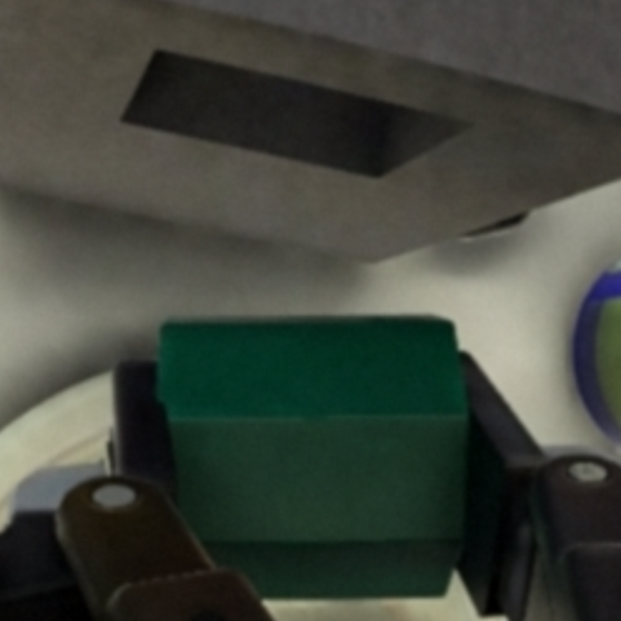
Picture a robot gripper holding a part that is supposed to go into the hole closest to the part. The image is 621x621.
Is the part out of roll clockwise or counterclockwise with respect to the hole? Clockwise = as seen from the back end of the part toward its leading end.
Counterclockwise
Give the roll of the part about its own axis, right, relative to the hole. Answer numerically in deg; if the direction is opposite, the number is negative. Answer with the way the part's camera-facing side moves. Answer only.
-11
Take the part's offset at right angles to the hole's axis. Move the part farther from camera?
No
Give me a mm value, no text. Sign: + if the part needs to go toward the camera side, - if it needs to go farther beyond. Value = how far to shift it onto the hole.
10
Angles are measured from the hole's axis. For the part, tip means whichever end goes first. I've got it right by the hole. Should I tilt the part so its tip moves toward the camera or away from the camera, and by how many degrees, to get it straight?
Tip away from the camera, 9°
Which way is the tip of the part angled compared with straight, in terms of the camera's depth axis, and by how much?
Toward the camera, 9°
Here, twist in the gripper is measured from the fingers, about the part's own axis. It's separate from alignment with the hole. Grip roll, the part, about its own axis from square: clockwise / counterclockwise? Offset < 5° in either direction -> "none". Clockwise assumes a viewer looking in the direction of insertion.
Counterclockwise
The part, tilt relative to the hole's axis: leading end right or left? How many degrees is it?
10° left
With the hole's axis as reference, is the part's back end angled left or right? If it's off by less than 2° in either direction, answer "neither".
Right
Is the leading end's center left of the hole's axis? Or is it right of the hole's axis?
Right
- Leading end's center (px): [304, 318]
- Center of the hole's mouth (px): [282, 122]
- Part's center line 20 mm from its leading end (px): [304, 460]
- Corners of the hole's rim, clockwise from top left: [155, 48], [477, 124], [377, 178], [118, 122]
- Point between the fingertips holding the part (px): [286, 415]
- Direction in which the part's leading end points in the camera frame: [-0.01, -1.00, -0.01]
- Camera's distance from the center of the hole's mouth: 16.2 cm
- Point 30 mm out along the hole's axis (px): [244, 341]
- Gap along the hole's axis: 25 mm
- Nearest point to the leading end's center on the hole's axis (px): [251, 301]
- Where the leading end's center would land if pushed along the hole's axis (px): [332, 148]
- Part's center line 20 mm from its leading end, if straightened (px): [278, 460]
